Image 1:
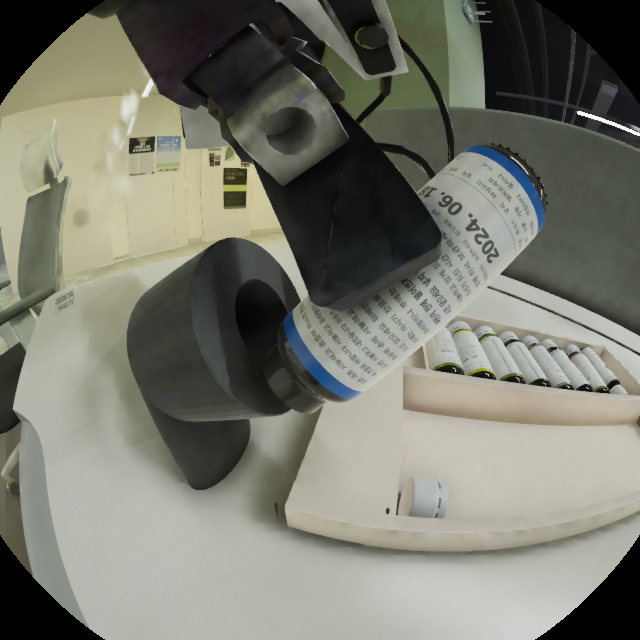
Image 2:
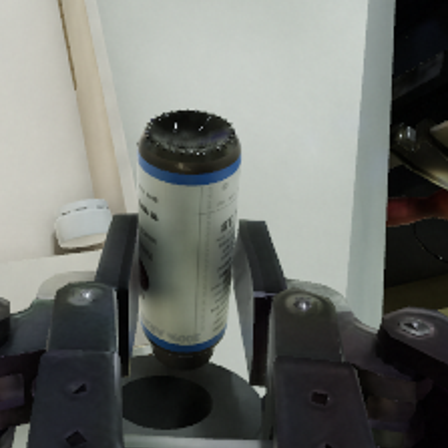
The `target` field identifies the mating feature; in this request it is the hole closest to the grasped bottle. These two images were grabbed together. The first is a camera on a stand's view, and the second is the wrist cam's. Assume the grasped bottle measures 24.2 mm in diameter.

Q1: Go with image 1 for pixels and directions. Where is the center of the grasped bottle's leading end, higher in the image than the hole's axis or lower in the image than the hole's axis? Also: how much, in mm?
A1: 16.6 mm lower

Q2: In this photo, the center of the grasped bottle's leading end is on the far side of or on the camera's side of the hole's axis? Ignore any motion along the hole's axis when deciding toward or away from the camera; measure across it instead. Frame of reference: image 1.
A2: camera's side

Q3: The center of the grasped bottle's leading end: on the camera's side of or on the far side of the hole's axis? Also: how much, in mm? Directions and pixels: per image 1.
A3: 6.9 mm to the camera's side

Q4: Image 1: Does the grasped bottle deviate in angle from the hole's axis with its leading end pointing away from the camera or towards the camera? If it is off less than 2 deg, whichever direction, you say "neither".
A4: towards

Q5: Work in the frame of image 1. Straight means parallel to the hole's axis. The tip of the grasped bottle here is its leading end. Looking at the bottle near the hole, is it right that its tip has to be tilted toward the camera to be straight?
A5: No

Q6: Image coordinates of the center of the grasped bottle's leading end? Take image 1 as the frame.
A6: (292, 381)

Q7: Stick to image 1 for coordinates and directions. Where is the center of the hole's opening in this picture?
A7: (266, 321)

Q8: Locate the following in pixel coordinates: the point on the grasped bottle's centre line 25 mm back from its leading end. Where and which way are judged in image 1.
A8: (371, 313)

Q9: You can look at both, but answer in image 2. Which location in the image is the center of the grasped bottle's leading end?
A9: (182, 343)

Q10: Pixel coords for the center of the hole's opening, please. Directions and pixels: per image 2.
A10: (163, 400)

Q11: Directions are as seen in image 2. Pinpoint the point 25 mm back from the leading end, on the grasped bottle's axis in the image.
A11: (184, 278)

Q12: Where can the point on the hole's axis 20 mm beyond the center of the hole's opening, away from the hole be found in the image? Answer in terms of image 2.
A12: (164, 324)

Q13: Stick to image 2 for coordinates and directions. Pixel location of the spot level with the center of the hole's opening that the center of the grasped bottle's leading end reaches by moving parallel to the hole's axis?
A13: (182, 368)

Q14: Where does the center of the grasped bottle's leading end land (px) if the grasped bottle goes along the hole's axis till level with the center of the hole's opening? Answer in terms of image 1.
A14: (268, 385)

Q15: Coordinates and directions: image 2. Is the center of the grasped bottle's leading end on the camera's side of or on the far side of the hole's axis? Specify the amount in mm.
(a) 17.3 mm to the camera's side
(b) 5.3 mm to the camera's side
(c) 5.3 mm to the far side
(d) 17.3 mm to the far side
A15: d

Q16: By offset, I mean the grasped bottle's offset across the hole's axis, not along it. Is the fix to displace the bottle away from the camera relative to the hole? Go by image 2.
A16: No

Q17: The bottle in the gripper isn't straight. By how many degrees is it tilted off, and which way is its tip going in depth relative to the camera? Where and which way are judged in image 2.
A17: 24.9°, tip away from the camera
